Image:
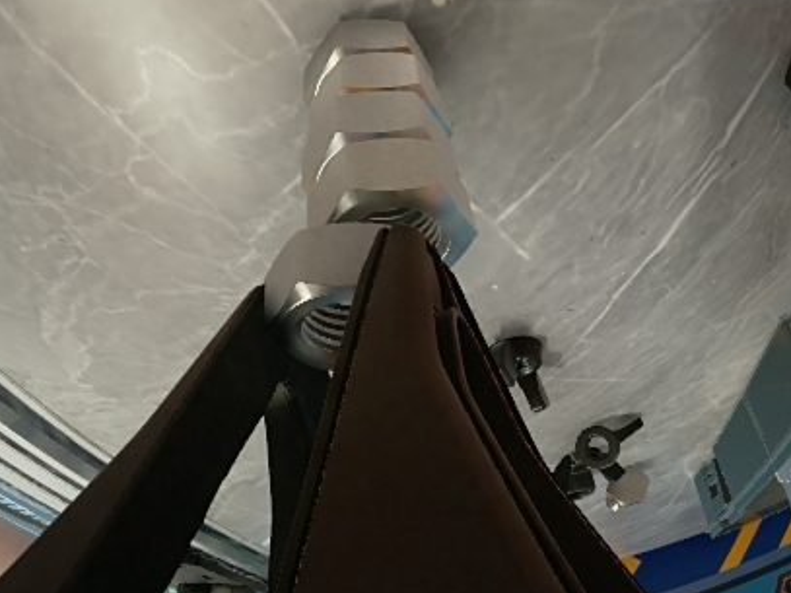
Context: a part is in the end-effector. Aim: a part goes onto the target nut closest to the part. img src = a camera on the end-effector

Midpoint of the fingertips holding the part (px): (349, 285)
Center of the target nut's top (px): (392, 246)
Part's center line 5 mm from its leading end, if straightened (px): (350, 296)

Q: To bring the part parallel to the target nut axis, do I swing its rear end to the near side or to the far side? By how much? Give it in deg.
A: Near side, 1°

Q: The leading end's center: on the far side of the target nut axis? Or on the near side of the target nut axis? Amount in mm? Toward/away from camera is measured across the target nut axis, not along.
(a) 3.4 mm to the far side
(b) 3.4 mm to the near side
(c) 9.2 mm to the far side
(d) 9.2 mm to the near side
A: a

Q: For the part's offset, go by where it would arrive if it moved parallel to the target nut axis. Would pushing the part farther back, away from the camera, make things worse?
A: Yes
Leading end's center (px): (349, 271)
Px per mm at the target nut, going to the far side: 4.3
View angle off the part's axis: 52°
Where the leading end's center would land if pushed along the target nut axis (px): (348, 264)
